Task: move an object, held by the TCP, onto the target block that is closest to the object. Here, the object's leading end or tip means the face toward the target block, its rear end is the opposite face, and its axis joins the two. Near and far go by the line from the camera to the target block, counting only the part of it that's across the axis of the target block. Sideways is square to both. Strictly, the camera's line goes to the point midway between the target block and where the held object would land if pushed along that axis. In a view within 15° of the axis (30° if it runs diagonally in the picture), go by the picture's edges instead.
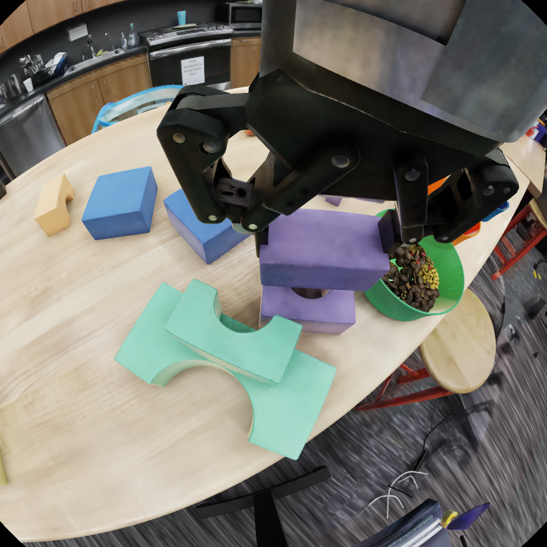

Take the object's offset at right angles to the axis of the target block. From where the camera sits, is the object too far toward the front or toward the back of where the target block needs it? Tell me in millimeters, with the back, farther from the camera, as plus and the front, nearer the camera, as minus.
-6 mm

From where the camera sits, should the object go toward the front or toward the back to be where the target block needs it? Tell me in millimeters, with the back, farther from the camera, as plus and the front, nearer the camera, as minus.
+6 mm

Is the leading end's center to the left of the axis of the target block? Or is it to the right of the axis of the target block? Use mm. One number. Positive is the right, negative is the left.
0

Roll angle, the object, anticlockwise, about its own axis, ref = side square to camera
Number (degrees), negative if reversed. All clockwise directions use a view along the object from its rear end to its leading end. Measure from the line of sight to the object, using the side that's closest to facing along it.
23
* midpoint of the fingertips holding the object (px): (318, 252)
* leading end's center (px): (316, 263)

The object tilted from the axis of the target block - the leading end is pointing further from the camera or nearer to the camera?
further
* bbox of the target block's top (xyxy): [259, 234, 356, 324]
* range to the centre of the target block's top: 21.0 cm
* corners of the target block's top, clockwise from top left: (267, 234), (349, 244), (356, 324), (259, 316)
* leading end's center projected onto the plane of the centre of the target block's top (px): (307, 282)
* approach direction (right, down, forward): [-0.10, 0.48, 0.87]
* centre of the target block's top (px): (310, 276)

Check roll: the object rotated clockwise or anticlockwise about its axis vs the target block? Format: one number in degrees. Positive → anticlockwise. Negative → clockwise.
2

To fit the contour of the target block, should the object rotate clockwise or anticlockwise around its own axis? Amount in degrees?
clockwise, 2 deg
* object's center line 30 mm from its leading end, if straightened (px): (327, 238)
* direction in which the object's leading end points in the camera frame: [-0.04, 0.39, 0.92]
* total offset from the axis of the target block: 6 mm
